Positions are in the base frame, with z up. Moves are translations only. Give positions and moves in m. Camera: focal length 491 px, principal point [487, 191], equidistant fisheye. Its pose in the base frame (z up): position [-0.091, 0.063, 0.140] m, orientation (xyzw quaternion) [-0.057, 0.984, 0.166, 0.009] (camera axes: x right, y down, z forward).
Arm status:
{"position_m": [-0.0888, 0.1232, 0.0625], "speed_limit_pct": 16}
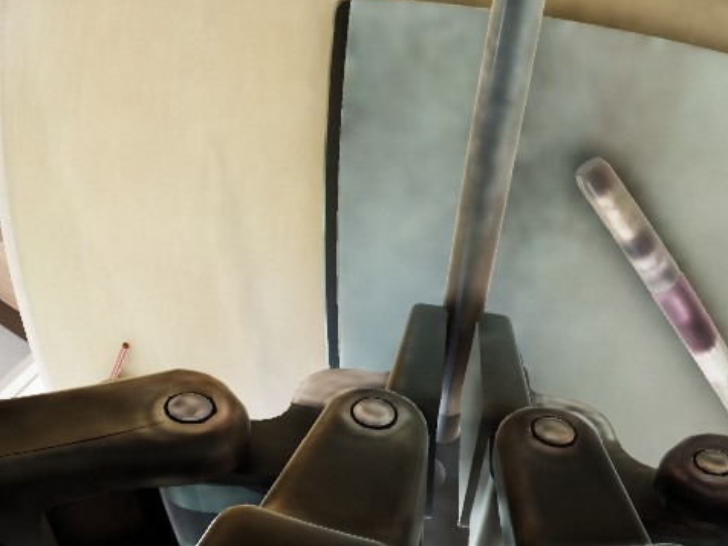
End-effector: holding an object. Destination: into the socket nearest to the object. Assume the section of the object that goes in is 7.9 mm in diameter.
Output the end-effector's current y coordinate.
0.1232
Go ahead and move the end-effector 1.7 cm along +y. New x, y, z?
[-0.0888, 0.1402, 0.0625]
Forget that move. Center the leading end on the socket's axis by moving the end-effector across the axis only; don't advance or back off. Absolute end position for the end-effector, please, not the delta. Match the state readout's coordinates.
[-0.0840, 0.1246, 0.0659]
